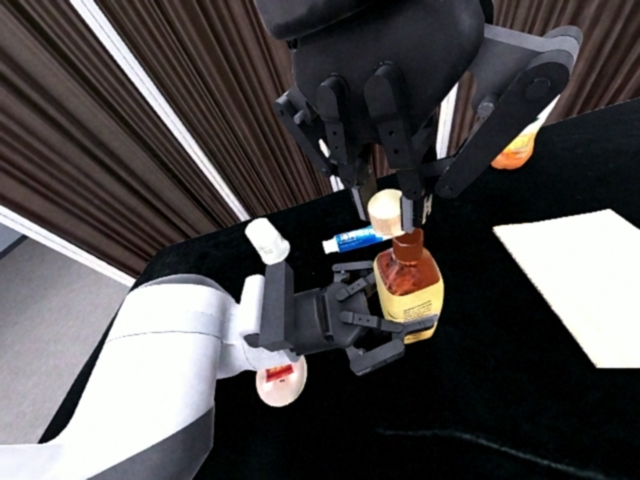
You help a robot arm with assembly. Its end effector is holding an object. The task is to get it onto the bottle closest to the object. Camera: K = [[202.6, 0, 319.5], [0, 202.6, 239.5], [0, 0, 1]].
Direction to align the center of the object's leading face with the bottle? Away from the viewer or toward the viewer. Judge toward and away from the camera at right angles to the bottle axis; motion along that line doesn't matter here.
toward

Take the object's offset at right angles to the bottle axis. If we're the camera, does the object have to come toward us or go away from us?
toward us

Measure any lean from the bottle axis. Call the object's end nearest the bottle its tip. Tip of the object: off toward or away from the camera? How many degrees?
Away, 7°

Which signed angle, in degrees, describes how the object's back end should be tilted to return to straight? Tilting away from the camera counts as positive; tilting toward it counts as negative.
+7°
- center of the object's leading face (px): [391, 222]
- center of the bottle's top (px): [407, 234]
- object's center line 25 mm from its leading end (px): [387, 203]
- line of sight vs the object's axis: 37°
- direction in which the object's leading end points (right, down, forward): [0.38, 0.53, 0.76]
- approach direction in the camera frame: [0.29, 0.64, 0.71]
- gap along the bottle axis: 3.8 mm
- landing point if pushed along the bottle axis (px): [391, 226]
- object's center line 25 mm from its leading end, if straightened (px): [389, 200]
